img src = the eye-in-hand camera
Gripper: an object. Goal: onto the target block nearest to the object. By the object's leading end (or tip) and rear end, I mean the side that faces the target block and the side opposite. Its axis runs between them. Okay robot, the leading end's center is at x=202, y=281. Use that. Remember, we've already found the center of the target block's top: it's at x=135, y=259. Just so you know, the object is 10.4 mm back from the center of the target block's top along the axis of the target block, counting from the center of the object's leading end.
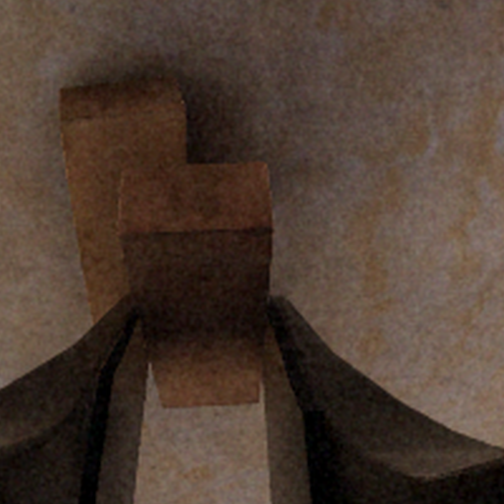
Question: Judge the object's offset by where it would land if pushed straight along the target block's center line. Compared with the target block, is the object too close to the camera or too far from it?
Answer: Too far

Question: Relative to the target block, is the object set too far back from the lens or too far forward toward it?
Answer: Too far back from the lens, 1.4 mm.

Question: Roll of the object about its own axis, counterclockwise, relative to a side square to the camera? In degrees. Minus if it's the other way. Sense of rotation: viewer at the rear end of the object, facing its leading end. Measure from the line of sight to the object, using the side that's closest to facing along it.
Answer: 1

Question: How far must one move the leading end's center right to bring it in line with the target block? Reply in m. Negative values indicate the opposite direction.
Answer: -0.0134

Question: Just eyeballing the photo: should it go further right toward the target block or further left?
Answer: It should go further left.

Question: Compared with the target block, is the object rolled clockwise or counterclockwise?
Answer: counterclockwise

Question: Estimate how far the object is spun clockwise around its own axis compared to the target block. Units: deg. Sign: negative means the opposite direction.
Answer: -3

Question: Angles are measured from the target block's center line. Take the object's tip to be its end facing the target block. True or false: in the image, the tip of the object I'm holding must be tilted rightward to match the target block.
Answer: False

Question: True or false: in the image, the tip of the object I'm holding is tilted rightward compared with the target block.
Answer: True

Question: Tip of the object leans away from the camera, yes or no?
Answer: No

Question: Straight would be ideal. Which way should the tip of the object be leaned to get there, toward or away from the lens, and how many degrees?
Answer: Away from the lens, 12°
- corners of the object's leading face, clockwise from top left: x=121, y=166, x=267, y=160, x=255, y=354, x=161, y=358
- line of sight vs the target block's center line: 42 deg
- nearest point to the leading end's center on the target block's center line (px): x=141, y=291
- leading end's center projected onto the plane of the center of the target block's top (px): x=193, y=250
